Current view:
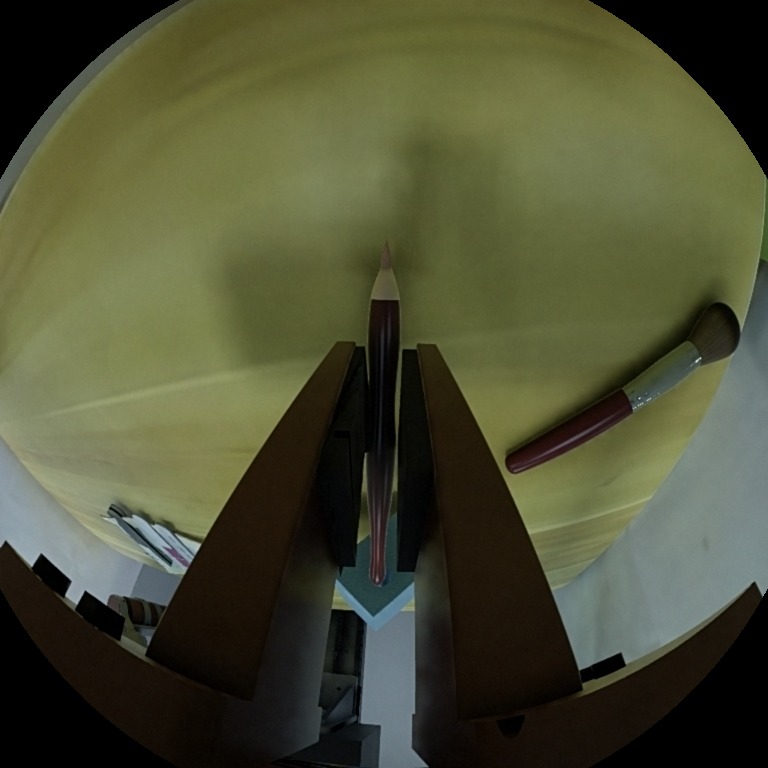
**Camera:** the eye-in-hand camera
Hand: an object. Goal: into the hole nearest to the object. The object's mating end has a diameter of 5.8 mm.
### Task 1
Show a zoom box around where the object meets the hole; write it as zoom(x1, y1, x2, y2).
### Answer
zoom(300, 530, 440, 670)
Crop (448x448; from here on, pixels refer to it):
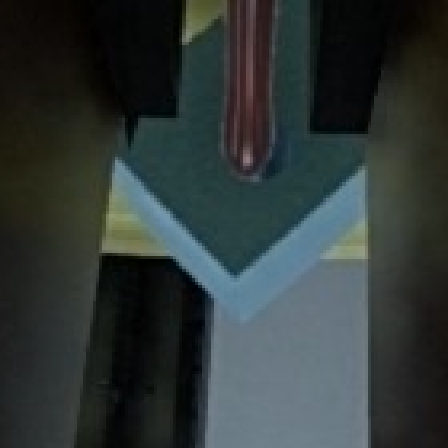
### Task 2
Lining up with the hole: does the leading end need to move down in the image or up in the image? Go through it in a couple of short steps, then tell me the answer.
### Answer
Leading end at [246, 178], hole at [255, 148]
Gap along the axis ≈ 17.8 mm
Pushed straight in, it lands at [248, 209]
Its miss has a component of 60.7 px down in the image
Scale that way ≈ 6.74 px/mm
Offset = 60.7 / 6.74 = 9.0 mm
So: Up
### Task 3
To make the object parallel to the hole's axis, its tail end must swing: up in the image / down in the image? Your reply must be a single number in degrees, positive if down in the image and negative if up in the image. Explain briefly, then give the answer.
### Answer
Leading end at [246, 178]
20 mm back along its center line: [249, 75]
If it were straight, that would be at [244, 129]
The difference has a component of 58.2 px up in the image
At about 8.91 px/mm, that's 58.2 / 8.91 = 6.5 mm
Its tail end leans asin(6.5 / 20) = 19° that way, so its leading end points down in the image
So: 19
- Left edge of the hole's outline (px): [219, 148]
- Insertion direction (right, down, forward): [-0.01, 0.80, 0.60]
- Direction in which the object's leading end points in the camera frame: [-0.03, 0.95, 0.31]
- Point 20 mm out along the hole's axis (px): [255, 103]
